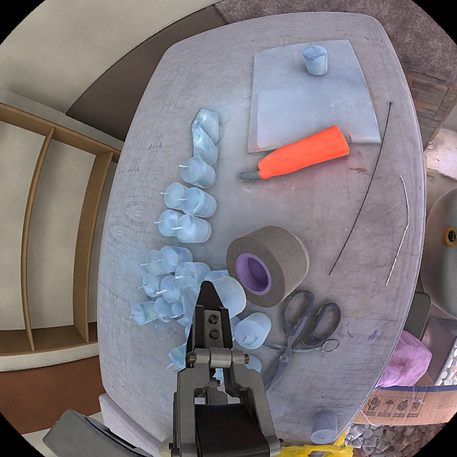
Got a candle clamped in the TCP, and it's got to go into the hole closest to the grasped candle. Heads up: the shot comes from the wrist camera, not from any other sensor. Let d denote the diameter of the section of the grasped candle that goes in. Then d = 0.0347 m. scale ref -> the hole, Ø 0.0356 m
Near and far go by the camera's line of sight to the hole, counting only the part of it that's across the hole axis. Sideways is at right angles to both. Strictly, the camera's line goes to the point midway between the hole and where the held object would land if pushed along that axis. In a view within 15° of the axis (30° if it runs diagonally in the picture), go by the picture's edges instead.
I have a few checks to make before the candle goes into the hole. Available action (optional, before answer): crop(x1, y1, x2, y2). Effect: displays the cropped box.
crop(140, 210, 300, 370)
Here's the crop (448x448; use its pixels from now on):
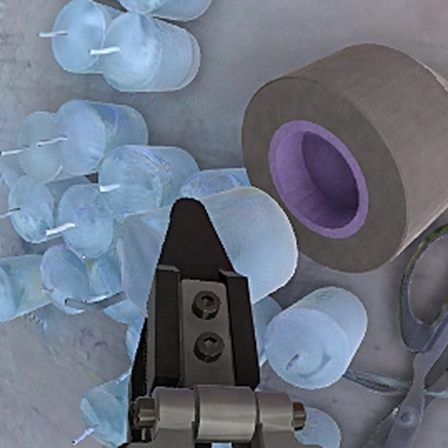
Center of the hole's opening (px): [315, 181]
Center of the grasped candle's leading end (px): [262, 235]
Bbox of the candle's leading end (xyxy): [228, 184, 300, 284]
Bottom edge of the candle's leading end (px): [286, 283]
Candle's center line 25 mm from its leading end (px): [196, 263]
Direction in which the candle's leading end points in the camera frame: [0.76, -0.13, 0.64]
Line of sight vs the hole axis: 50.8°
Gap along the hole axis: 24.4 mm
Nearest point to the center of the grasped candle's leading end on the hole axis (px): [262, 215]
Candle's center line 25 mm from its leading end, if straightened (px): [199, 275]
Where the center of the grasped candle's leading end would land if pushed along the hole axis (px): [314, 201]
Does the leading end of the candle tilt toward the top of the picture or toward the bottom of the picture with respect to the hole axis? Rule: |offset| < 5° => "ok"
Down
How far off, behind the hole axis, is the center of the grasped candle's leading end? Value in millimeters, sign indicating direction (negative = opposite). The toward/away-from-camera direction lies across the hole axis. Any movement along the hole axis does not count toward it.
6.4
